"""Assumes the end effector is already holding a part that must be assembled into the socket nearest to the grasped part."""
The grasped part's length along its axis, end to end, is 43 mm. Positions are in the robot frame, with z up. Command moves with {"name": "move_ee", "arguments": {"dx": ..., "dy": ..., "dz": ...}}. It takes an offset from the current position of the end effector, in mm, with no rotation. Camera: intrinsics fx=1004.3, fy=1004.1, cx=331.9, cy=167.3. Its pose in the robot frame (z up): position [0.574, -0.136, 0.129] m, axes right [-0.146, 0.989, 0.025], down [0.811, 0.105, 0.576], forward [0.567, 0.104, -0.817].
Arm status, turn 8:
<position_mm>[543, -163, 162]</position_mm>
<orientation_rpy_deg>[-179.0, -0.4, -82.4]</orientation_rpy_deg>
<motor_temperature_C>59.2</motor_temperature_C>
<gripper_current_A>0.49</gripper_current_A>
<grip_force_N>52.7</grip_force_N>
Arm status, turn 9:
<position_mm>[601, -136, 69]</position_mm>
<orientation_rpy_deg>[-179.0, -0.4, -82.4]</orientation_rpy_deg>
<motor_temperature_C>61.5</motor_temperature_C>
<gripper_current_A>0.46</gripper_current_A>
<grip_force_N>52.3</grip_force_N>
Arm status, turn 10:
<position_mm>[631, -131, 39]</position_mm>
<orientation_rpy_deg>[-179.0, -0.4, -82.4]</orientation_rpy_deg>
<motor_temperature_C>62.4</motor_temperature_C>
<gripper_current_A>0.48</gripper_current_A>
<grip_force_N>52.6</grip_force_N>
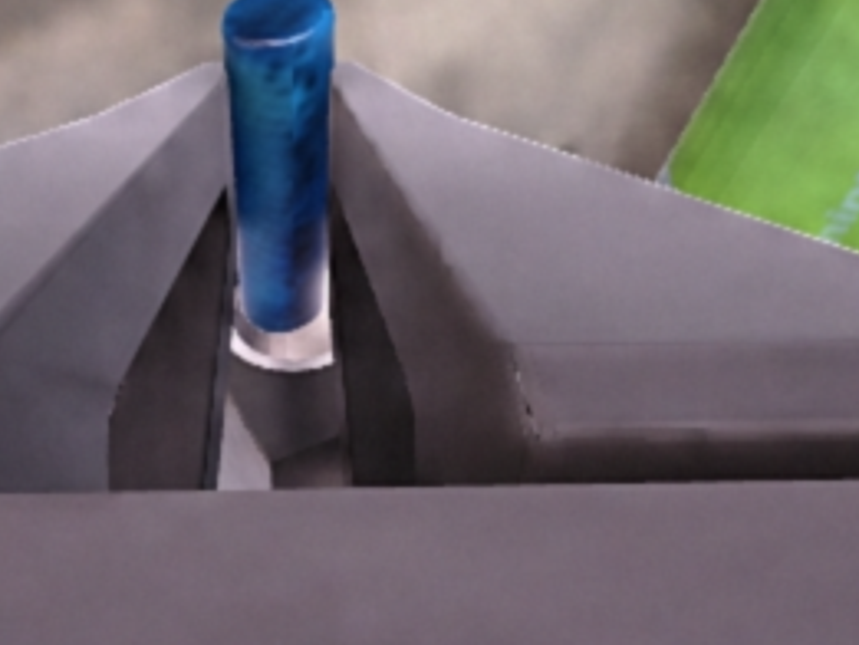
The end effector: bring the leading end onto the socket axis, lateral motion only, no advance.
{"name": "move_ee", "arguments": {"dx": 0, "dy": 2, "dz": -1}}
